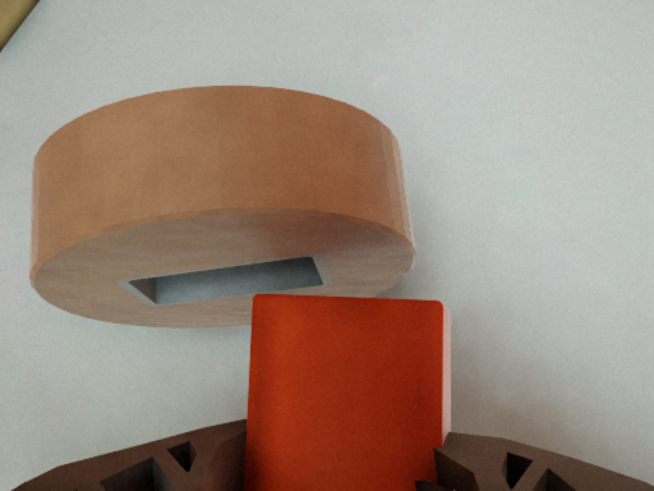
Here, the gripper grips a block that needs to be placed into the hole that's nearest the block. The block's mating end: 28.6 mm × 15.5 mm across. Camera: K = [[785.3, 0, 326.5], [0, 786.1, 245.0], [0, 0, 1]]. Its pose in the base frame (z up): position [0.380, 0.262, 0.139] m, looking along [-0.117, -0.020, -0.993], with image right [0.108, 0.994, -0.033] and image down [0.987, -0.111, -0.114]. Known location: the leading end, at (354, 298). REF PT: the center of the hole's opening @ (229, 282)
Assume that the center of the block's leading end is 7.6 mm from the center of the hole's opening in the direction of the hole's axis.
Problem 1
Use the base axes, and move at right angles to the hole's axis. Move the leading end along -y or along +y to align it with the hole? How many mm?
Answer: 20.5 mm -y
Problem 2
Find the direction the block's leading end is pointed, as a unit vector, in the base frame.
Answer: [-0.99, 0.15, -0.06]
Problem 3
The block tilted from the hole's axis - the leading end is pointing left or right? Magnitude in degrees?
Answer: 8° right
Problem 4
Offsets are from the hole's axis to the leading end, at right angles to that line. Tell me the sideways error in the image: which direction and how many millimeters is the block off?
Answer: Right, 19.7 mm
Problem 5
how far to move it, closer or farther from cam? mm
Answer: farther, 10.9 mm
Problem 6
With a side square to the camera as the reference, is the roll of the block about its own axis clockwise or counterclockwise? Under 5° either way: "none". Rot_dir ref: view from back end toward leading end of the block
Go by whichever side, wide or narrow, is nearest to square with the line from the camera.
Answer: Counterclockwise
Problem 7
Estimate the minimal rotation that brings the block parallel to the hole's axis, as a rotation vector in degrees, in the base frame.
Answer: [-2, -9, 8]
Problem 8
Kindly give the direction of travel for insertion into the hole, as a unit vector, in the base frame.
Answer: [-0.98, 0.00, -0.21]
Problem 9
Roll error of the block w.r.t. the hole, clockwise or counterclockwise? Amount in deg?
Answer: 8° counterclockwise
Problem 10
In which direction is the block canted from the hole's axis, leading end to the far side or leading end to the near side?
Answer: Near side
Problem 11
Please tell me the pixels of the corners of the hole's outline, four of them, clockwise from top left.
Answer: (125, 280), (311, 256), (323, 285), (158, 305)
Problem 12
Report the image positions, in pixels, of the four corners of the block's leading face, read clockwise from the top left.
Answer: (250, 291), (442, 293), (451, 304), (280, 302)
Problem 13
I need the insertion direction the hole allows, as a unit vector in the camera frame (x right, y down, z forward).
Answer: [-0.10, -0.94, 0.33]
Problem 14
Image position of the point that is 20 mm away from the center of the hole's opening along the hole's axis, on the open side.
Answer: (236, 401)
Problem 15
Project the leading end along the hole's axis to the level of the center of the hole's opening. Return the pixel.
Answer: (348, 251)
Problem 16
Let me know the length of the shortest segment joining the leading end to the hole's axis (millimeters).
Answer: 22.5
